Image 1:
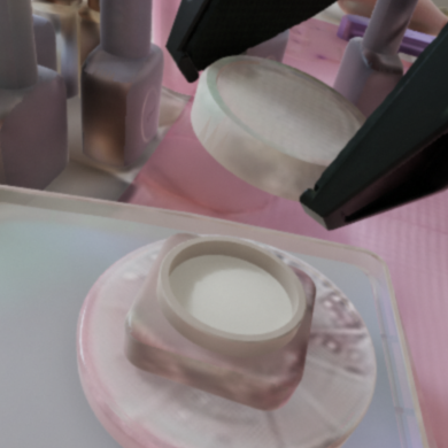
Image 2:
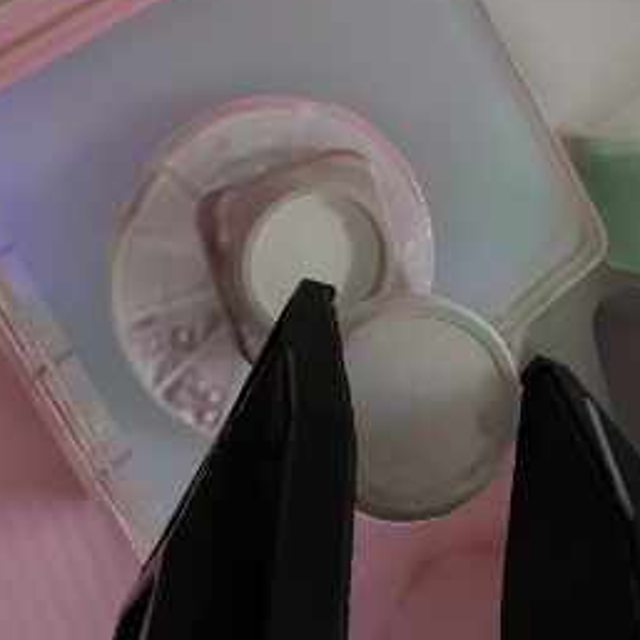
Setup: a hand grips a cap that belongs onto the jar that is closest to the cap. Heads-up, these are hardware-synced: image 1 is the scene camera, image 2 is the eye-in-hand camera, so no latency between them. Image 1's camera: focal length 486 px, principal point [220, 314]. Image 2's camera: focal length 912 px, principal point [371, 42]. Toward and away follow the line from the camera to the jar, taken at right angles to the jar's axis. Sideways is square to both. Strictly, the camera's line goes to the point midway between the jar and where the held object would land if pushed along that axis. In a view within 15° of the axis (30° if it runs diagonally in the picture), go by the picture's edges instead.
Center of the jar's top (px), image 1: [233, 283]
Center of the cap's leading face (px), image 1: [278, 142]
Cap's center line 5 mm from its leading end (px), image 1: [290, 115]
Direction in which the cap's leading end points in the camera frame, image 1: [-0.30, 0.59, 0.75]
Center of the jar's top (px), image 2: [321, 261]
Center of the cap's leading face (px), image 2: [402, 398]
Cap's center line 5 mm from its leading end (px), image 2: [413, 409]
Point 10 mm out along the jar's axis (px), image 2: [345, 271]
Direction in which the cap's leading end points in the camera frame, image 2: [-0.27, 0.08, 0.96]
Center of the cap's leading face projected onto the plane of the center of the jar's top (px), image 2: [354, 368]
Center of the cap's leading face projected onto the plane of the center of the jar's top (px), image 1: [253, 224]

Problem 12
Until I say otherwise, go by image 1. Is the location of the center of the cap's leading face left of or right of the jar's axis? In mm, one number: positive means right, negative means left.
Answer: 0.6

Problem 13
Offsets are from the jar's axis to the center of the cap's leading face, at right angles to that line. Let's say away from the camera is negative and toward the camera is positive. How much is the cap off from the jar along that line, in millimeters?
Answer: -17.9 mm

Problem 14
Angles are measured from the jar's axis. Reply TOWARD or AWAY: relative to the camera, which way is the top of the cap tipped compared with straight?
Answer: TOWARD

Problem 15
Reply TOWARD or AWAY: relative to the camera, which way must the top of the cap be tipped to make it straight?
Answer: AWAY

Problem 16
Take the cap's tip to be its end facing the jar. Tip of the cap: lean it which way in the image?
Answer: Right

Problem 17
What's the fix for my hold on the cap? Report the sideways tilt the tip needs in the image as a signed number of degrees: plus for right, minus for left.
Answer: 8°
